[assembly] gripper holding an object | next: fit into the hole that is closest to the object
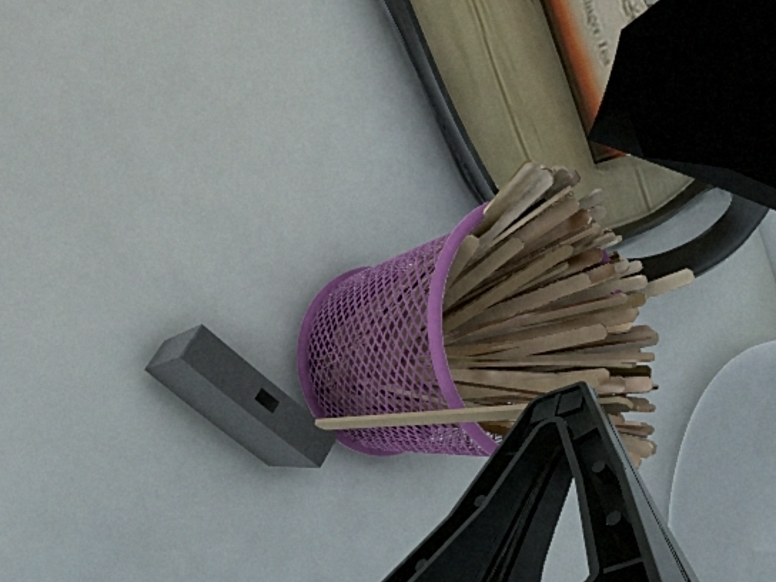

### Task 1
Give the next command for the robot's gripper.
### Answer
Tilt the object's tail end 7° nearer to the camera, pivoting on its leading end. Turn it 10° clockwise, as seen from its tail end. Shift the object 9.0 mm toward the top of the picture and 5.8 mm nearer to the camera. Then push it straight in.

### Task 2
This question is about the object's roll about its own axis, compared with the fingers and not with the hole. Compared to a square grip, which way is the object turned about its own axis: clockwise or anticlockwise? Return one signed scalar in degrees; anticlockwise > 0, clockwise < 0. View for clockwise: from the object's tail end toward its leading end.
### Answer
13
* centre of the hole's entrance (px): [267, 400]
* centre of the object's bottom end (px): [318, 424]
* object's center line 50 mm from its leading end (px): [430, 417]
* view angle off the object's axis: 35°
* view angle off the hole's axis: 24°
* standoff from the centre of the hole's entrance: 23.5 mm
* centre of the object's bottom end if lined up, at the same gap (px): [298, 396]
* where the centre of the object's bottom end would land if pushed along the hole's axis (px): [285, 426]
